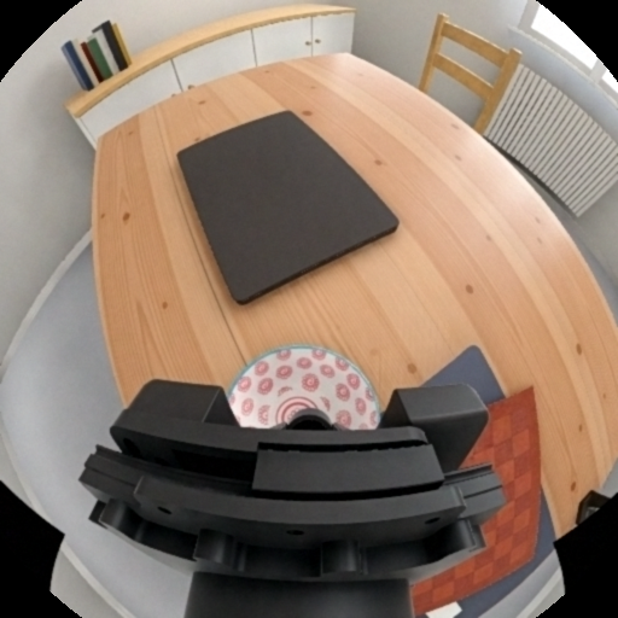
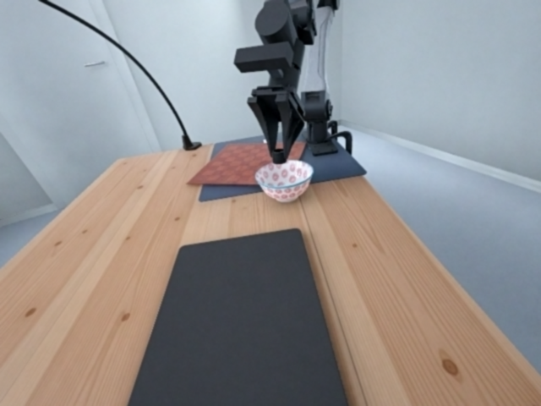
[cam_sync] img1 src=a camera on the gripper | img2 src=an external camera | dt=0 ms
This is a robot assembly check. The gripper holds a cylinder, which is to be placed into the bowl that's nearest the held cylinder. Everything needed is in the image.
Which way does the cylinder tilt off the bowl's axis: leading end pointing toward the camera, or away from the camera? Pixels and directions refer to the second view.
Toward

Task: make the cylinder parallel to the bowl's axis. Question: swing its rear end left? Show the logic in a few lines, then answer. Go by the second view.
Leading end at x=279, y=162
20 mm back along its center line: x=279, y=152
If it were straight, that would be at x=278, y=153
The difference has a component of 0.6 px right
At about 0.5 px/mm, that's 0.6 / 0.5 = 1.2 mm
Its rear end leans asin(1.2 / 20) = 3° that way, so its leading end points left
Final answer: Yes

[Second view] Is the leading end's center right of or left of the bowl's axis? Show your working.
Leading end at x=279, y=162, bowl at x=284, y=172
Gap along the axis ≈ 21.9 mm
Pushed straight in, it lands at x=280, y=171
Its miss has a component of 3.1 px left
Scale that way ≈ 0.48 px/mm
Offset = 3.1 / 0.48 = 6.5 mm
Final answer: Left

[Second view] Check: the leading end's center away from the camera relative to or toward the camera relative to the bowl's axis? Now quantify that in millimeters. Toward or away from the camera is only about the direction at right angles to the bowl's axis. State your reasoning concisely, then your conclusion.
Leading end at x=279, y=162, bowl at x=284, y=172
Gap along the axis ≈ 21.9 mm
Pushed straight in, it lands at x=280, y=171
Its miss has a component of 0.8 px away from the camera
Scale that way ≈ 0.22 px/mm
Offset = 0.8 / 0.22 = 3.6 mm
Final answer: Away, 3.6 mm
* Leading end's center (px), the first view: x=310, y=428
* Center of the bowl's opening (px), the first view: x=300, y=424
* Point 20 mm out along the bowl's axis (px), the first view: x=299, y=427
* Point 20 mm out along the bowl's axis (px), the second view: x=283, y=163
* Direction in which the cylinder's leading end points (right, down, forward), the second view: [0.08, 0.88, 0.46]
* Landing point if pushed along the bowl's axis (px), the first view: x=310, y=424

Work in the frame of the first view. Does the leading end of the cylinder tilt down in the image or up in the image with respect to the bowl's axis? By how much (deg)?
Up, 7°

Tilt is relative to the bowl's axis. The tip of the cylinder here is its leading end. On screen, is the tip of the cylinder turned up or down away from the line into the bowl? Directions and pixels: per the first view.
up
